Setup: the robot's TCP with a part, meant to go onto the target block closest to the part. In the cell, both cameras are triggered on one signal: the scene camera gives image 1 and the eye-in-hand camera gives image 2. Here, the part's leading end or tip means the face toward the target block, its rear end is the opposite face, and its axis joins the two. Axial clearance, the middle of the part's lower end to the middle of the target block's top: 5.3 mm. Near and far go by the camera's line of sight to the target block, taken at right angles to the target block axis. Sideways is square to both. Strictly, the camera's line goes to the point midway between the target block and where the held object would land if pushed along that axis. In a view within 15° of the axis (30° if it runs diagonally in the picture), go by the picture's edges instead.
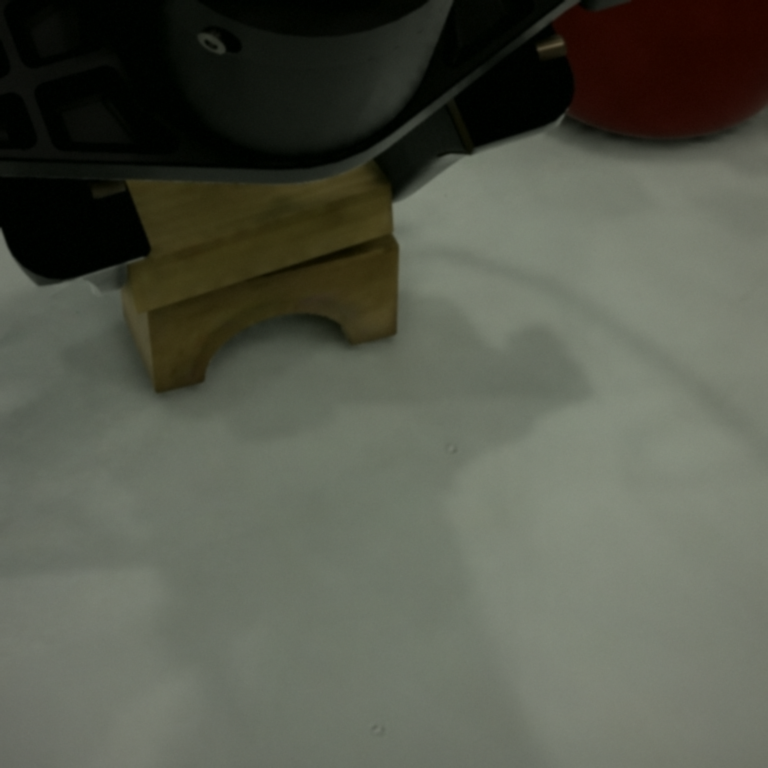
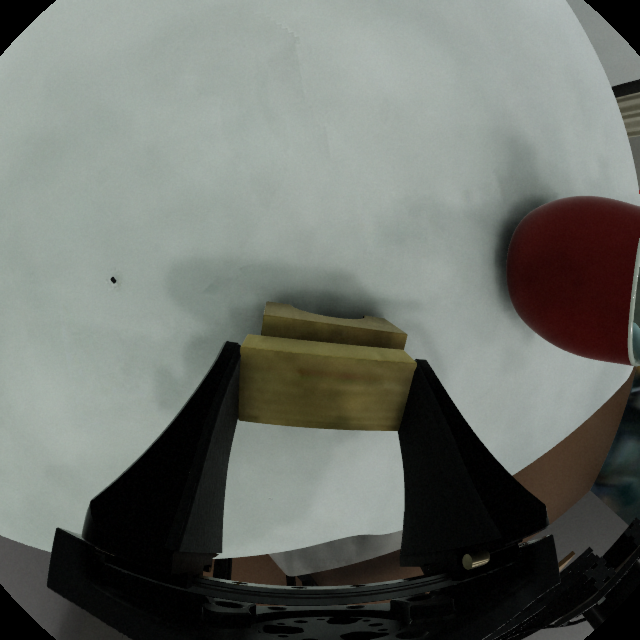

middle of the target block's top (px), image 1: (255,234)
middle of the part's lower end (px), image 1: (245,235)
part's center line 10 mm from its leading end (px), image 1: (240,200)
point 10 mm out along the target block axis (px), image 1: (254,200)
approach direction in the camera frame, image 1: [-0.02, 0.72, 0.69]
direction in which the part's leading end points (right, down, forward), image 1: [0.05, 0.70, 0.71]
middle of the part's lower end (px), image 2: (323,377)
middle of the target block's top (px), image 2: (333,359)
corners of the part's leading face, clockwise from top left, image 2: (247,333), (404,349), (388,412), (244,401)
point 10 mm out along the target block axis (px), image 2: (338,370)
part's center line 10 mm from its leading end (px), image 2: (325,389)
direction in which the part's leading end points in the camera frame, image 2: [-0.08, -0.24, 0.97]
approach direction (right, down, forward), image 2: [-0.14, -0.25, 0.96]
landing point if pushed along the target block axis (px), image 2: (321,371)
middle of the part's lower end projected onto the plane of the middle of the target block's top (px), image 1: (246,253)
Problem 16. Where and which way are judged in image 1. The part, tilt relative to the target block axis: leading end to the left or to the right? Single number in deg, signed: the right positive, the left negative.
4
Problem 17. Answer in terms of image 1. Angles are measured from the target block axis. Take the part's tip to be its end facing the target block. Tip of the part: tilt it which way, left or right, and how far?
4° to the left
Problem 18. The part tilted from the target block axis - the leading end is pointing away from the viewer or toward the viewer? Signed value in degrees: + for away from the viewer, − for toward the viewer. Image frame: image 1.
1
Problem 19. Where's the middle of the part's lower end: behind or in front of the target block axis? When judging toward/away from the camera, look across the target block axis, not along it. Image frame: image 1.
in front
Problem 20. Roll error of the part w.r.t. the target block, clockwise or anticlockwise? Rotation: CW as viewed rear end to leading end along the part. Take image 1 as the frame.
anticlockwise
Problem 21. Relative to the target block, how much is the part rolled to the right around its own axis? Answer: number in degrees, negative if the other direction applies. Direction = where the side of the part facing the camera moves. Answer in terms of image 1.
3
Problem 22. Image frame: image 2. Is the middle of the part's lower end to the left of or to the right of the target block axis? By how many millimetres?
left, 6.4 mm
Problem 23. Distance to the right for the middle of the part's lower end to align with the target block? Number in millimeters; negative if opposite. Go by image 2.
6.4
